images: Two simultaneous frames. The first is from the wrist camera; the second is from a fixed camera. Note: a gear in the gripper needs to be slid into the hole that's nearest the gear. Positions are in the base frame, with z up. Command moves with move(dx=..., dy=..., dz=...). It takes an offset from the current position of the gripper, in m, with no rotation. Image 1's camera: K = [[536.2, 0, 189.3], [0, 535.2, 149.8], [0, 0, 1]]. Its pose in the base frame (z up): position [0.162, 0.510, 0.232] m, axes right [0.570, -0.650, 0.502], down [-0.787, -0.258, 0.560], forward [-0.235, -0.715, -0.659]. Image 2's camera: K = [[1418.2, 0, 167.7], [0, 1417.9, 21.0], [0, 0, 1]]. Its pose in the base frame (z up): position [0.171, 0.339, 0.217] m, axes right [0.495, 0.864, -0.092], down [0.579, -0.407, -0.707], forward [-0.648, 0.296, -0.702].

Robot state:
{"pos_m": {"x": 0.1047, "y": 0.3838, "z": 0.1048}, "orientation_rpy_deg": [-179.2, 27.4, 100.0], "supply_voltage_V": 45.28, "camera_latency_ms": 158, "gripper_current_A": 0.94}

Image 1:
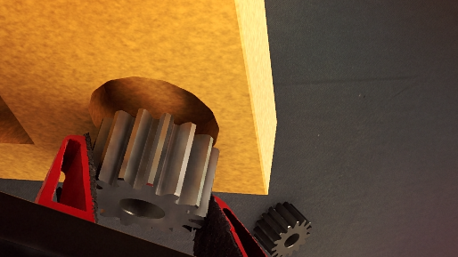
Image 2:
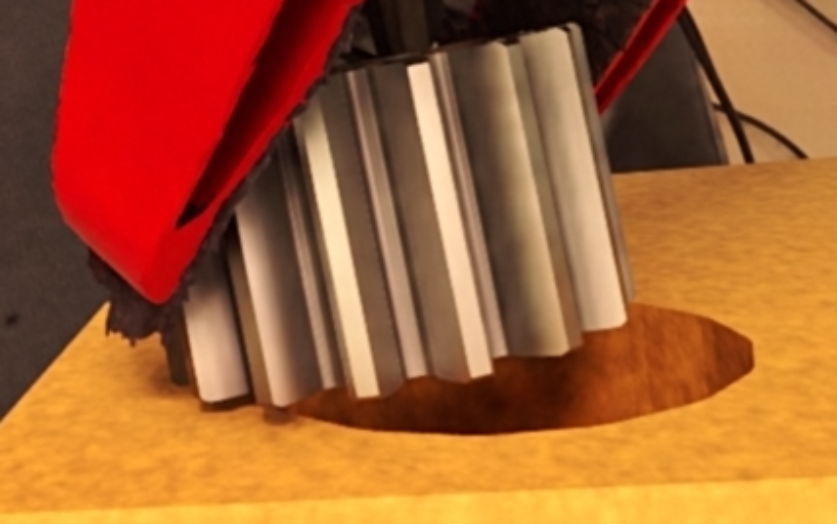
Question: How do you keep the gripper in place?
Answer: move(dx=0.0000, dy=0.0000, dz=0.0000)
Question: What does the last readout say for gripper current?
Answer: 0.94 A
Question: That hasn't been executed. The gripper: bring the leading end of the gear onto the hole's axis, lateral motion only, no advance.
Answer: move(dx=0.0039, dy=0.0071, dz=0.0003)
